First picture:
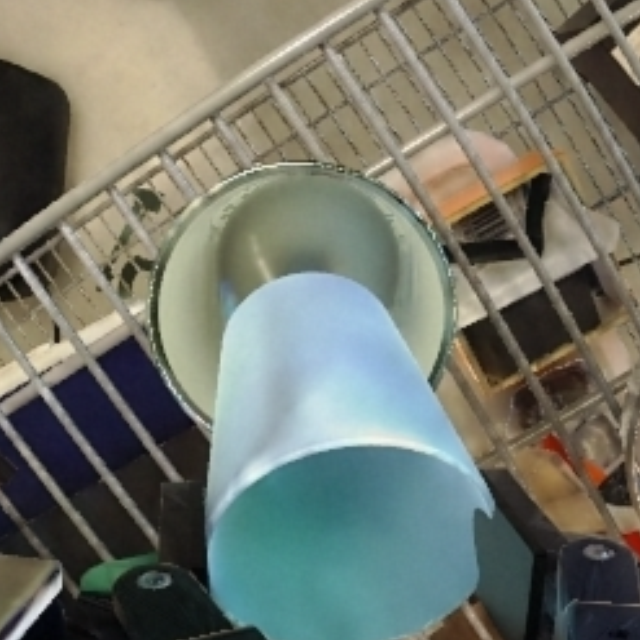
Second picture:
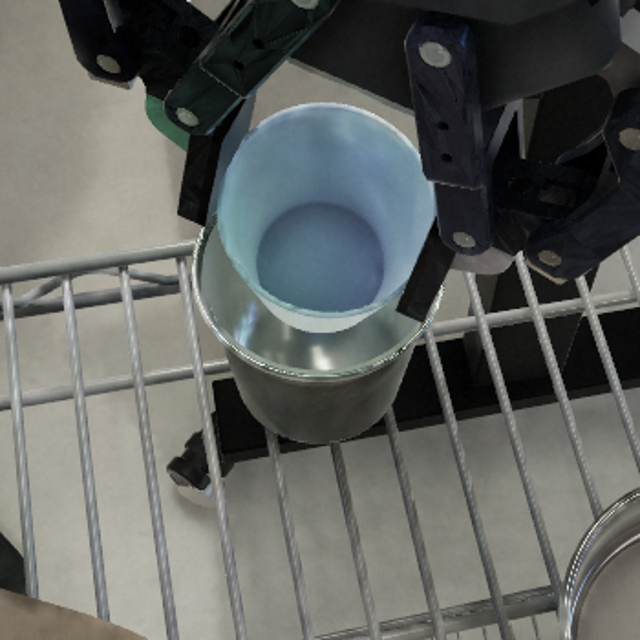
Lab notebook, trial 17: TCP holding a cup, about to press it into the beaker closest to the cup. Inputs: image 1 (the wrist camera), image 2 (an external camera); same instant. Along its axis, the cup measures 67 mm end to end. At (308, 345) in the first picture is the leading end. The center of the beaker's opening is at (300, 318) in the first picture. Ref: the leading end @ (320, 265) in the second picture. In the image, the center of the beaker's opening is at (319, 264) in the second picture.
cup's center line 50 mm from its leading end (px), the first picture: (339, 489)
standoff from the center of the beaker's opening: 7.6 mm
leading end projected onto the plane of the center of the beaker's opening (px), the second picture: (320, 279)
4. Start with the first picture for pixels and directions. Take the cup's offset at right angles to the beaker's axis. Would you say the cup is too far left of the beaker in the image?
No
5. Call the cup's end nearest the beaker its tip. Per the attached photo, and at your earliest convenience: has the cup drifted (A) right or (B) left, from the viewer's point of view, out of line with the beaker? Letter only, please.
A
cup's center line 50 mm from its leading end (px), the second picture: (327, 220)
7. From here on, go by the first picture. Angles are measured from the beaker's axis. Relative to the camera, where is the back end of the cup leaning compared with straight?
Away from the camera
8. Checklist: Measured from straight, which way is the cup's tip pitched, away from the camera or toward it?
The tip is pitched 15° toward the camera.
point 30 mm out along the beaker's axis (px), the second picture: (320, 208)
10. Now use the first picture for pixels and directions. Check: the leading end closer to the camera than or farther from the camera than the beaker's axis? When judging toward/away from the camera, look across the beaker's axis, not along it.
farther
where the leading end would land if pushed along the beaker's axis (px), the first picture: (309, 336)
